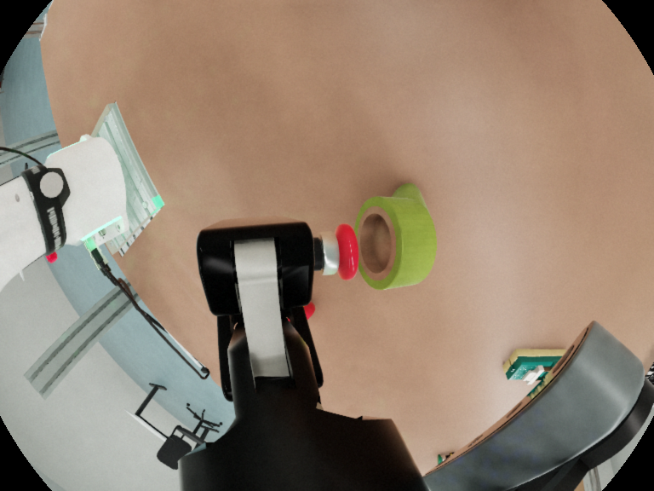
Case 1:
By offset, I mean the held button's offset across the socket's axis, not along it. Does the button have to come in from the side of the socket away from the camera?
Yes
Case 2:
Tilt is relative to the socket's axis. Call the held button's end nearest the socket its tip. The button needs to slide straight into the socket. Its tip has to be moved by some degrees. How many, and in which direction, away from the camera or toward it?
8 degrees, away from the camera.
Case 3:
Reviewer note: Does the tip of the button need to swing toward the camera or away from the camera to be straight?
The tip needs to swing 8° away from the camera.
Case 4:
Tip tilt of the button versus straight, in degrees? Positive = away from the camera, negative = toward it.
-8°
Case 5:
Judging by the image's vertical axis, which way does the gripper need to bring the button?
Up
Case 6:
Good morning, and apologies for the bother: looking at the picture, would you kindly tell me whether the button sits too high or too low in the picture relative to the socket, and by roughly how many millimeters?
Too low, by 4.9 mm
